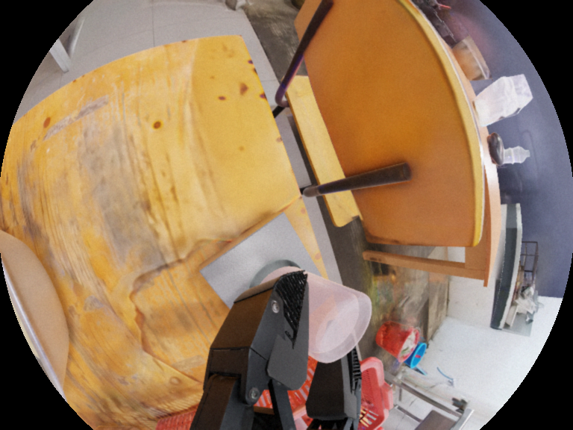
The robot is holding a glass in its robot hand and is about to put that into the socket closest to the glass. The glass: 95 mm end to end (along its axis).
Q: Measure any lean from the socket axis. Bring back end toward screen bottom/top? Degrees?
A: Toward screen bottom, 3°
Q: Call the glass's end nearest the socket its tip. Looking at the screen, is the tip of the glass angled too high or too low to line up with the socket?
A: Too low
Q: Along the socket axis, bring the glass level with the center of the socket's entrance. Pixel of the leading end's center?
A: [273, 287]
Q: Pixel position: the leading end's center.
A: [282, 294]
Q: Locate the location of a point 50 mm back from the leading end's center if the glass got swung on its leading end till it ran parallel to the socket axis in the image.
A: [307, 314]
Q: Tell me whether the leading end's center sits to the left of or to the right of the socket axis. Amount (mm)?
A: Left, 4.2 mm
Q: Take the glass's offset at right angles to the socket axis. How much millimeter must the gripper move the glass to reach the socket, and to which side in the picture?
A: 4.2 mm to the right
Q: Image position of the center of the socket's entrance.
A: [277, 286]
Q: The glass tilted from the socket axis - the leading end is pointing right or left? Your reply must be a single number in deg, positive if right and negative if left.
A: -4
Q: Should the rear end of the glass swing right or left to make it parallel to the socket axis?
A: Left
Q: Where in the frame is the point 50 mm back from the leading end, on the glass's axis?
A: [311, 311]
